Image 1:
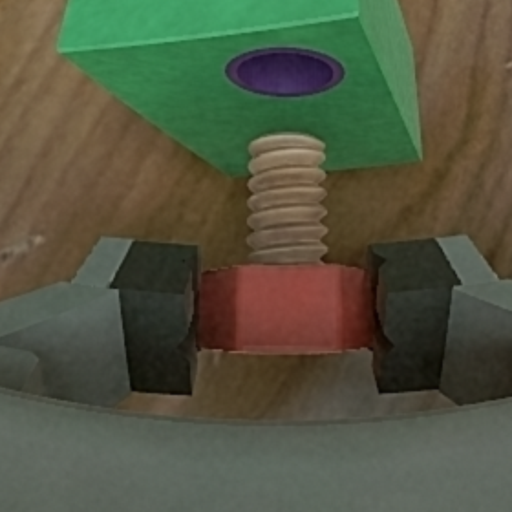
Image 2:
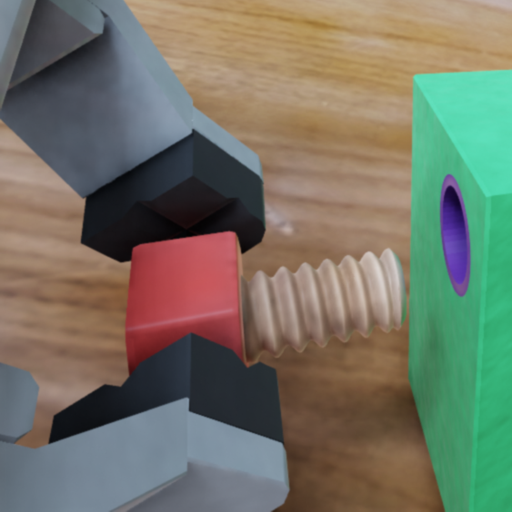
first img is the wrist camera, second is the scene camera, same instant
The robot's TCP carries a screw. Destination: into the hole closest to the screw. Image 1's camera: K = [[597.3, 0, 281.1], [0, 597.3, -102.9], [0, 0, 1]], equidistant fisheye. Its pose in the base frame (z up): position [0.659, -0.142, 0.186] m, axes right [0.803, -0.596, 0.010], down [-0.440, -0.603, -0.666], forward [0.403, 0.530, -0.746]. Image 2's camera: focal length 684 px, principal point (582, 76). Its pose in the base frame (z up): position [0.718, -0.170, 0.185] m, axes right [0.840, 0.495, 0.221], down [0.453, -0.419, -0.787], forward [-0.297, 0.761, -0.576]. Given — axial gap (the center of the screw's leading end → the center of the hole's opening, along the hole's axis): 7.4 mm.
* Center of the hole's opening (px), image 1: (284, 74)
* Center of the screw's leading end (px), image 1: (286, 141)
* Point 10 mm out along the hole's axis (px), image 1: (283, 136)
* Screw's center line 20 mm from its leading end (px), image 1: (287, 263)
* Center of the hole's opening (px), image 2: (454, 234)
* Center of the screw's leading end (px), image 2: (399, 287)
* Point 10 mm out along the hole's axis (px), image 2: (385, 244)
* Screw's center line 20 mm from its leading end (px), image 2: (255, 316)
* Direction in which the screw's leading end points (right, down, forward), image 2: [0.90, -0.07, 0.44]
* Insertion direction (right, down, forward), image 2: [0.91, -0.05, 0.42]
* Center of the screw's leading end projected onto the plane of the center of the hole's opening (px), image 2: (447, 279)
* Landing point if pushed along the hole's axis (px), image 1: (287, 99)
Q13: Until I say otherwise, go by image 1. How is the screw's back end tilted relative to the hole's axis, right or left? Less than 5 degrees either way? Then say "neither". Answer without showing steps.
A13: neither
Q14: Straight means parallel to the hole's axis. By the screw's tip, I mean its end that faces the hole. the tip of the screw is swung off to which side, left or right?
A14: left
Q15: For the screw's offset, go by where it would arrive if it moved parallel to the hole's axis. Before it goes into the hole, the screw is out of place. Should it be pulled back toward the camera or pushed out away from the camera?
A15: Pulled back
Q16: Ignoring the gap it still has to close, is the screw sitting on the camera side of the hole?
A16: No
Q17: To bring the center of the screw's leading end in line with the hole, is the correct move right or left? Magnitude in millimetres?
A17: 0.5 mm left
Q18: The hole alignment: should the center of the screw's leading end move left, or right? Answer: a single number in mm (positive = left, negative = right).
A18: 0.5
